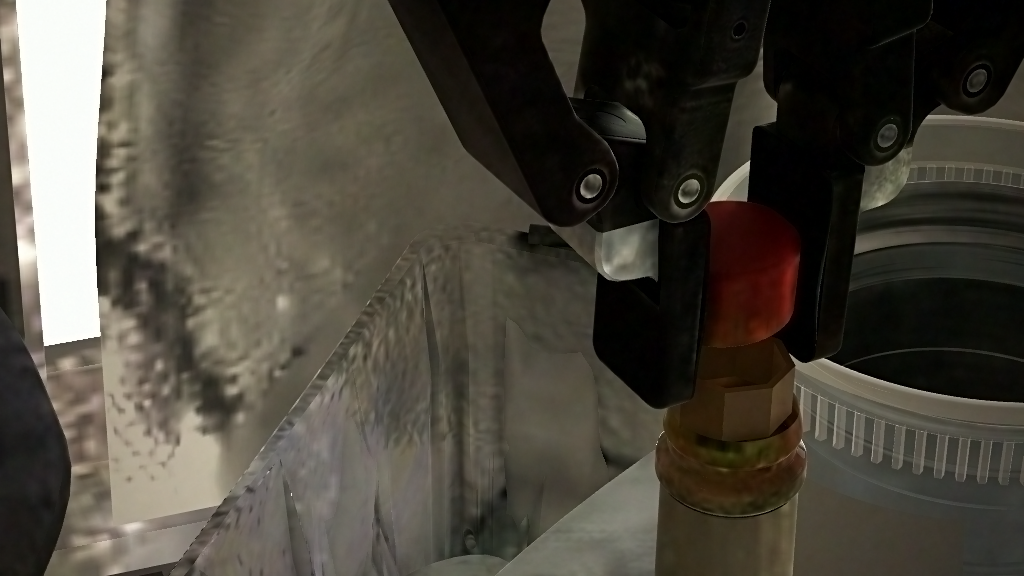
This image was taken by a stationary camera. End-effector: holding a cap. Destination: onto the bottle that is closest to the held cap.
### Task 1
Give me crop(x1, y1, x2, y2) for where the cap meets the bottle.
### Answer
crop(600, 180, 900, 480)
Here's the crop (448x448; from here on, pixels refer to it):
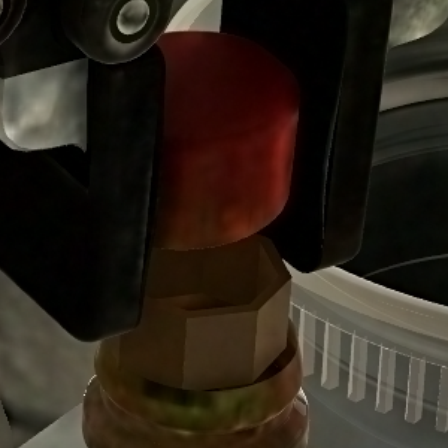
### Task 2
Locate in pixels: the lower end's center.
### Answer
(182, 187)
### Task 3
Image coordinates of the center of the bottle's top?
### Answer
(197, 267)
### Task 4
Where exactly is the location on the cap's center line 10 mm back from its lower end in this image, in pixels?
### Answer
(186, 111)
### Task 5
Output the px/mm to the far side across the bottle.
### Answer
4.8
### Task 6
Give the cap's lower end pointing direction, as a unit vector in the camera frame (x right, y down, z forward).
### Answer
[-0.01, 0.85, 0.53]
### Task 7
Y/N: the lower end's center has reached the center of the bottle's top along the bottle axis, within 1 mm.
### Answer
No
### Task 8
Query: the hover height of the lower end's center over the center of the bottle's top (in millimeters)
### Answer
9.4 mm
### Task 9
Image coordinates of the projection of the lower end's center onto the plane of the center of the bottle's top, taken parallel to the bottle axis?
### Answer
(177, 258)
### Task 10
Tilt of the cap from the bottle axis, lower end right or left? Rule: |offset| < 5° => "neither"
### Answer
neither
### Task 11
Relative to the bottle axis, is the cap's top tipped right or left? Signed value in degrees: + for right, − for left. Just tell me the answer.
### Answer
-1
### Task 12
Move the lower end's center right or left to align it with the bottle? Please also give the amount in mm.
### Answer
Right, 2.3 mm
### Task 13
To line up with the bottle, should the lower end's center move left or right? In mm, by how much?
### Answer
Right, 2.3 mm
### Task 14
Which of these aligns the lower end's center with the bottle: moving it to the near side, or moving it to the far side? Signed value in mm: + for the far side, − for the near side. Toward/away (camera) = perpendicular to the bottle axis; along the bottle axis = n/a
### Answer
-1.5
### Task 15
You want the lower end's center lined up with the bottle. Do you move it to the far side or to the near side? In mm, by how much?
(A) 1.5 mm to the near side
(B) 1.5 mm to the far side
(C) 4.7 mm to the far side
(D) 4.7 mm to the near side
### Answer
A
